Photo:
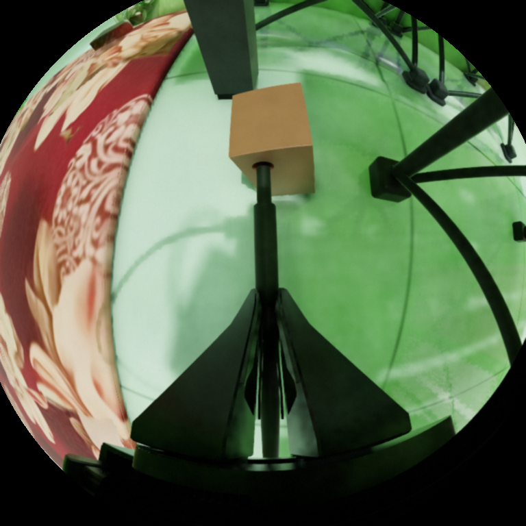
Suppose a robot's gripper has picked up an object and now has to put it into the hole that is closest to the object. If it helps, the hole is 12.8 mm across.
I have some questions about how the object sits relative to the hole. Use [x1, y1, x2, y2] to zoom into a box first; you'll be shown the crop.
[220, 120, 340, 240]
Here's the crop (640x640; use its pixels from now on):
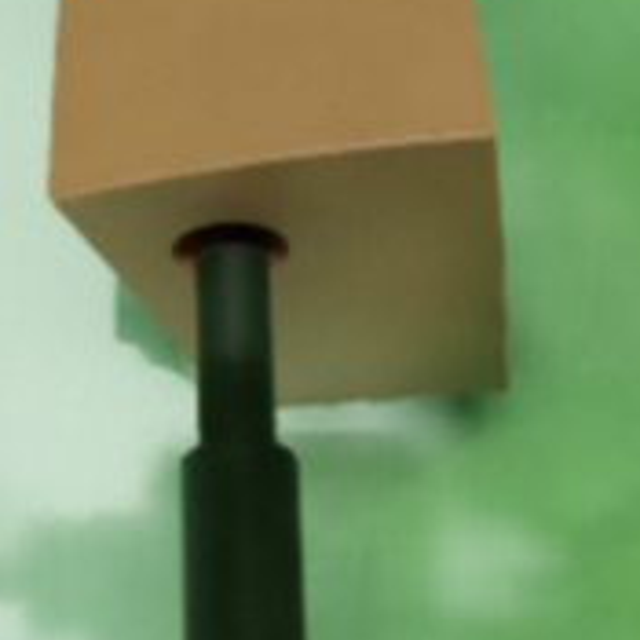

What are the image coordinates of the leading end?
(231, 257)

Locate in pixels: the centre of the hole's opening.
(230, 250)

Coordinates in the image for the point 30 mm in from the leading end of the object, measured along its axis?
(240, 529)

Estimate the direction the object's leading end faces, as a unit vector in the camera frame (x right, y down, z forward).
[-0.03, -1.00, 0.04]

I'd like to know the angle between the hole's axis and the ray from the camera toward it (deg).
62 degrees

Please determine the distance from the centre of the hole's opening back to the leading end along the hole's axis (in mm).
4 mm

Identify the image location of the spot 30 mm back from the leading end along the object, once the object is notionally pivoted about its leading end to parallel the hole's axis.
(239, 531)

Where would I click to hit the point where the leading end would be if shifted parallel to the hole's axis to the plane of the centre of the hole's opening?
(230, 226)

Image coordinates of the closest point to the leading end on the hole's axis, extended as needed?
(231, 280)

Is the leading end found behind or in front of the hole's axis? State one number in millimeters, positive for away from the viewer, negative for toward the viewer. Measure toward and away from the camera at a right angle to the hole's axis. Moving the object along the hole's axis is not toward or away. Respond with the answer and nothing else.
-5

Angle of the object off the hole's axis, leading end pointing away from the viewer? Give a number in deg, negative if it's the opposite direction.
+2
